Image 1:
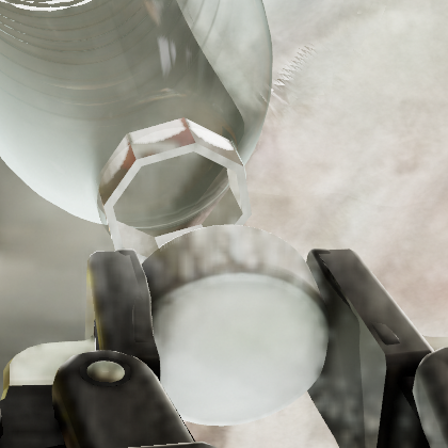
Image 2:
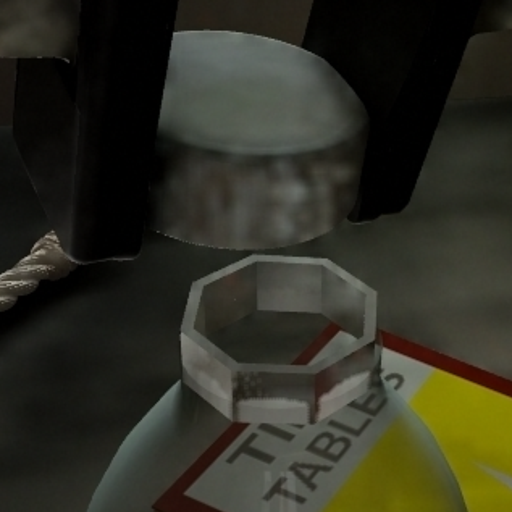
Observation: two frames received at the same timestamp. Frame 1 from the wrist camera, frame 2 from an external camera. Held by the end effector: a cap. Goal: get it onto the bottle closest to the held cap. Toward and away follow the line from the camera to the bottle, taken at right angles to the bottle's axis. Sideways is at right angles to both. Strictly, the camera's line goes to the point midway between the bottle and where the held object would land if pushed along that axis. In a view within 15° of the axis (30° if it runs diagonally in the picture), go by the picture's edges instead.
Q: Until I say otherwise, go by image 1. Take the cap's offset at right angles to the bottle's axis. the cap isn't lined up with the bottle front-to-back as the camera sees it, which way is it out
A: back, away from the camera
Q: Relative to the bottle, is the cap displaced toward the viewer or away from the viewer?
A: Away from the viewer
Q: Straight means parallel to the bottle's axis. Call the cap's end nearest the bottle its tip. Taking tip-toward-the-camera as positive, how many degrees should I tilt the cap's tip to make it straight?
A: 5 degrees
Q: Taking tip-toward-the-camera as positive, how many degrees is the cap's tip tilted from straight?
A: -5 degrees
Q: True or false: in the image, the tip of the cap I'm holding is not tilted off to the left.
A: True
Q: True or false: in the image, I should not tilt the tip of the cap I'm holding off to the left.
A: False
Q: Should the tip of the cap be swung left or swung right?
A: It should be swung left.
